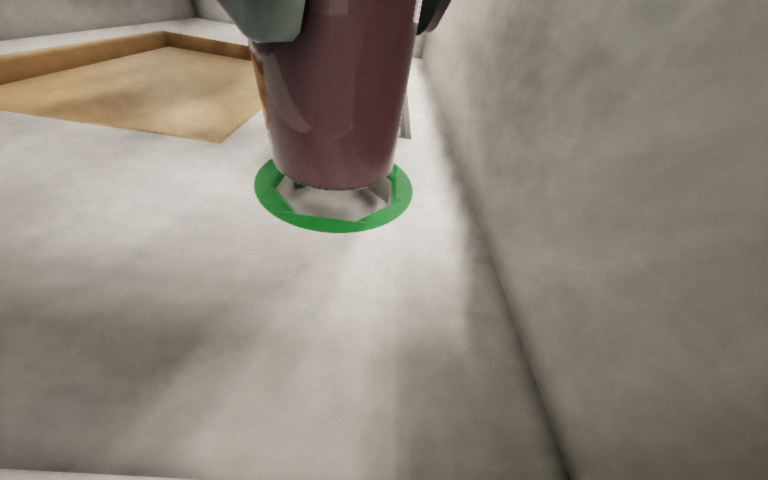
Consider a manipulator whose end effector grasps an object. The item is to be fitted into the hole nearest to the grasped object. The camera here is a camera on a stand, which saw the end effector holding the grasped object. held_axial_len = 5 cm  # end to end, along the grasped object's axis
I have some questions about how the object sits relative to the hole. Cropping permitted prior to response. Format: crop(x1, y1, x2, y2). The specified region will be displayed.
crop(140, 0, 540, 400)
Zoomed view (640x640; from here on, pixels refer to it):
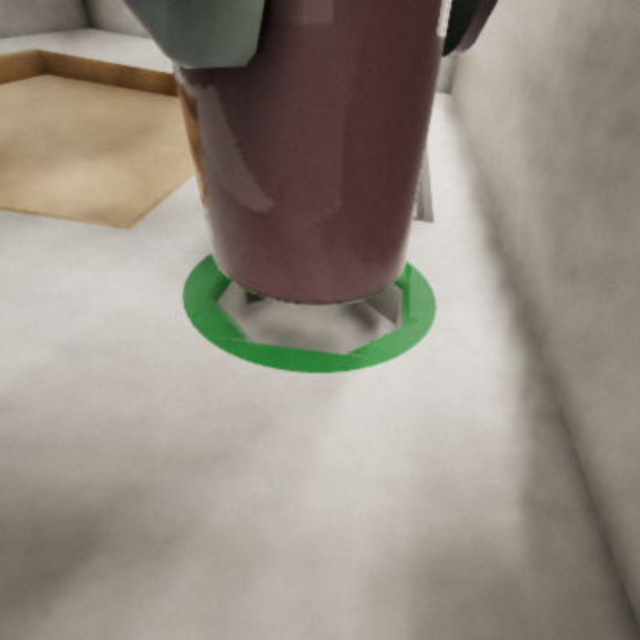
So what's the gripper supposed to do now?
Shift the object 0.7 mm right and 1.7 mm farther from the camera. Then guide it straight in.
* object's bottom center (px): [313, 256]
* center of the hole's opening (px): [317, 287]
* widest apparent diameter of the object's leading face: 190 px
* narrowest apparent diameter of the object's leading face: 93 px
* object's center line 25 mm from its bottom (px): [311, 63]
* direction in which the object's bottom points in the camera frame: [-0.13, 0.69, 0.71]
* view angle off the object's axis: 61.7°
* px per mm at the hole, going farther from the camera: 3.1
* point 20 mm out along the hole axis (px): [318, 167]
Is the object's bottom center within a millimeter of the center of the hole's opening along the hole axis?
no
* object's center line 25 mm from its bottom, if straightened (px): [312, 63]
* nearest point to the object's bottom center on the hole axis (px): [317, 252]
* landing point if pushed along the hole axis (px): [313, 292]
